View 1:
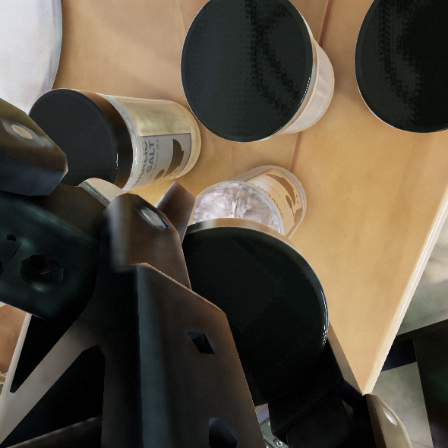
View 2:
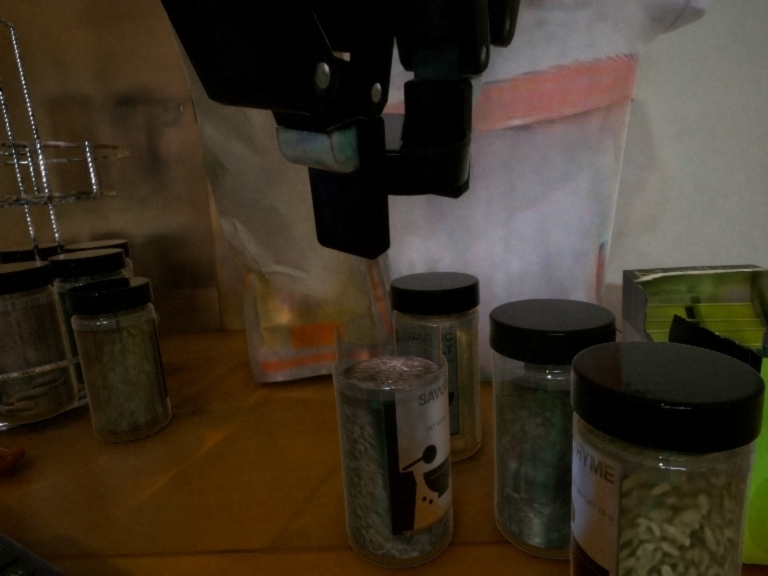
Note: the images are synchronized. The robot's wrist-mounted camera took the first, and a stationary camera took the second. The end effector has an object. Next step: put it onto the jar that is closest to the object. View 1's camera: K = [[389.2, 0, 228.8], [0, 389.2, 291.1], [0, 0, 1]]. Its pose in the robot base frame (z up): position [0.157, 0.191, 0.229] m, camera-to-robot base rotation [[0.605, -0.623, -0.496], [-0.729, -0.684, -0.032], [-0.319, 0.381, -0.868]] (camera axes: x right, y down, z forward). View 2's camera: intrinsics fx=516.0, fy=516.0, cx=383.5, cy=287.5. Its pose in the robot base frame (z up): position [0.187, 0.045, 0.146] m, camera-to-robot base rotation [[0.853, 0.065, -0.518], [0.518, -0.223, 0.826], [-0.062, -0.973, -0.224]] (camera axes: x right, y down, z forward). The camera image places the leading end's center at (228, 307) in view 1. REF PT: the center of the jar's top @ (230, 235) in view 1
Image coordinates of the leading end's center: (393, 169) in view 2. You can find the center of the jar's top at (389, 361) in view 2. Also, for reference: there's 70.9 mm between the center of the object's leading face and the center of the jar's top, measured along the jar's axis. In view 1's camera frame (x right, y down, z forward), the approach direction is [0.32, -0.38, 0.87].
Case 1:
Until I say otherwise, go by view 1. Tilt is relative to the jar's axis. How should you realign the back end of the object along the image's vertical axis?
Tilt it down
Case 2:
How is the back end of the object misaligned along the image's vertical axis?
Tilted up
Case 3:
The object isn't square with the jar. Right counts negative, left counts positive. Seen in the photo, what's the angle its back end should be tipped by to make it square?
18.9°
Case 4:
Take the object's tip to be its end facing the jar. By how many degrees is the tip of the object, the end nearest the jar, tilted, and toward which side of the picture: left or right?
18.9° to the left
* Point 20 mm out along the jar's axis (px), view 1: (213, 248)
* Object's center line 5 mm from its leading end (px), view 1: (228, 315)
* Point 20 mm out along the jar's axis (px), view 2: (386, 310)
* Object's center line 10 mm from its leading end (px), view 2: (395, 136)
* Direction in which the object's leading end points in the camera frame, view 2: [-0.05, 0.85, 0.52]
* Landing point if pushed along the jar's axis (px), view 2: (405, 384)
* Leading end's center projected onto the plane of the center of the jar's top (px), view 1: (283, 235)
